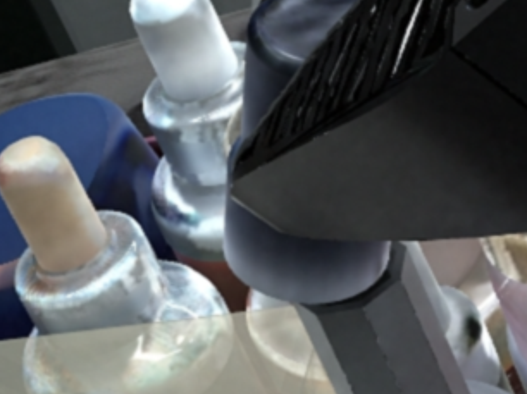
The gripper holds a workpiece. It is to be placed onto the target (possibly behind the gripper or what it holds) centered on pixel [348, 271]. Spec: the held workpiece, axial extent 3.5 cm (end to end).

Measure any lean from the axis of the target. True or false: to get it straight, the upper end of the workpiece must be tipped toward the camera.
False
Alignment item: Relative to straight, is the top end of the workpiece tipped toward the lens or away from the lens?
The top end is tipped 9° toward the lens.
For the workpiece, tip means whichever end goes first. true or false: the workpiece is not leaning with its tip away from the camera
false
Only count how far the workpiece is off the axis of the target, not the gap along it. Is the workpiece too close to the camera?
Yes.
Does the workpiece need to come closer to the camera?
No.
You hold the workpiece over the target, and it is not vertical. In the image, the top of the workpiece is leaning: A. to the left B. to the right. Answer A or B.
B
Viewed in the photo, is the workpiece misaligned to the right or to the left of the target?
Left
